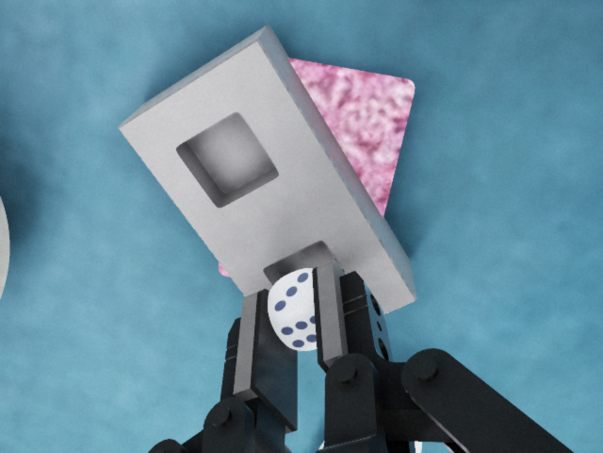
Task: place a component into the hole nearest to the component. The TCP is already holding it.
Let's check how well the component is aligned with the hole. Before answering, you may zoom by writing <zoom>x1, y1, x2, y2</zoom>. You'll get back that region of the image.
<zoom>220, 180, 380, 340</zoom>
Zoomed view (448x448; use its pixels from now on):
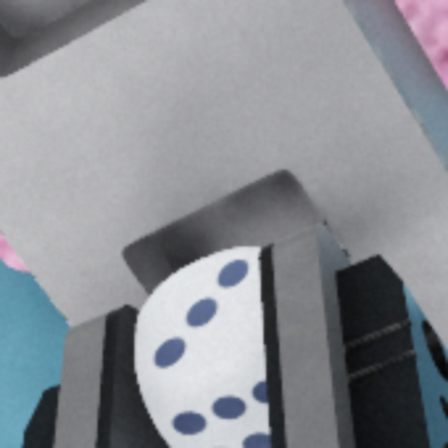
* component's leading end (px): (238, 304)
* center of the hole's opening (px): (252, 283)
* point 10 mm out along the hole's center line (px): (248, 332)
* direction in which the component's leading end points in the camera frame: [-0.04, -0.62, 0.79]
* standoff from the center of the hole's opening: 8.7 mm
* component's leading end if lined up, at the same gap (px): (248, 325)
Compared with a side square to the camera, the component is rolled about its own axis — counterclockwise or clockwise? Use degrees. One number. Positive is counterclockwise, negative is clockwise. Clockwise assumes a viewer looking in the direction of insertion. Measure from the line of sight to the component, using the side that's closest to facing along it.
26
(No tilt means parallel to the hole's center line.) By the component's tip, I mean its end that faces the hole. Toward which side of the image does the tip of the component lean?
Left
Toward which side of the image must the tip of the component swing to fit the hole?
Right
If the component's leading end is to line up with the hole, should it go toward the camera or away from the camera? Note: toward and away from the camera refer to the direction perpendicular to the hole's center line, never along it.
away
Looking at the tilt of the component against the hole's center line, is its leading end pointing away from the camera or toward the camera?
toward
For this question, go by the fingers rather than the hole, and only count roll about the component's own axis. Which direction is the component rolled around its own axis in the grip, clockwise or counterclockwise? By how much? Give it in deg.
1° counterclockwise
